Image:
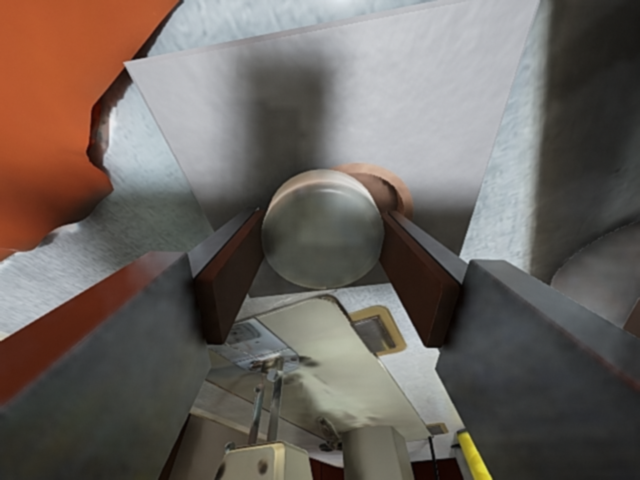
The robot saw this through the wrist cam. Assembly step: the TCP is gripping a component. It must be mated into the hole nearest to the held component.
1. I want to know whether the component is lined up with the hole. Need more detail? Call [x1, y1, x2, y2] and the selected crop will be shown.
[100, 50, 410, 360]
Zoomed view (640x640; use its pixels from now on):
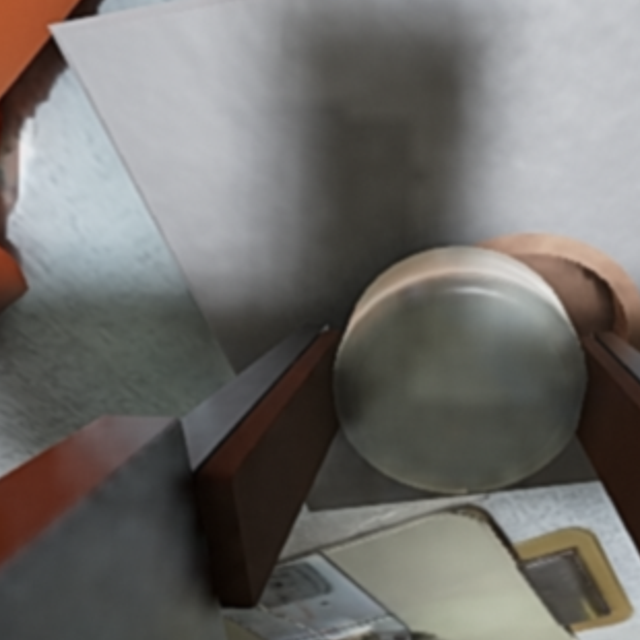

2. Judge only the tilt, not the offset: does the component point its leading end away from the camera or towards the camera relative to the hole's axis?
away

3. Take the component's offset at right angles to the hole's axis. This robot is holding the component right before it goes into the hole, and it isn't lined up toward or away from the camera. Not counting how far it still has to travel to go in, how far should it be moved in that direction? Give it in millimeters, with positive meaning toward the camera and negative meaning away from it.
-5 mm
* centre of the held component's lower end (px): [458, 355]
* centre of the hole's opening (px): [519, 356]
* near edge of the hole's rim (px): [510, 254]
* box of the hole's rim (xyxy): [412, 253, 627, 434]
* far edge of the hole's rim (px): [526, 433]
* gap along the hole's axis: 4 mm
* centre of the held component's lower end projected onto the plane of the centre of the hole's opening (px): [457, 342]
